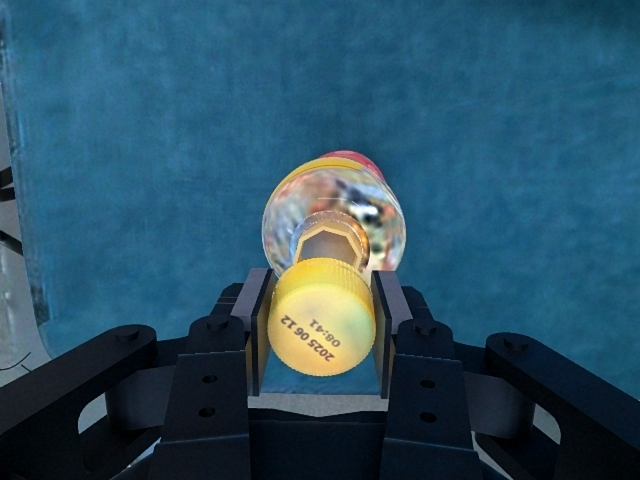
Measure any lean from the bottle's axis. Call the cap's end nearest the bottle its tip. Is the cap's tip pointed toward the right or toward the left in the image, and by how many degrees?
Toward the left, 3°

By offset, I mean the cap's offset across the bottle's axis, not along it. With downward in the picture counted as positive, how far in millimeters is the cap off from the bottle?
+4.9 mm

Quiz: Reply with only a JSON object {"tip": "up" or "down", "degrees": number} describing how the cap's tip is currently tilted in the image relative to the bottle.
{"tip": "up", "degrees": 12}

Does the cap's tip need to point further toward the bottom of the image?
Yes
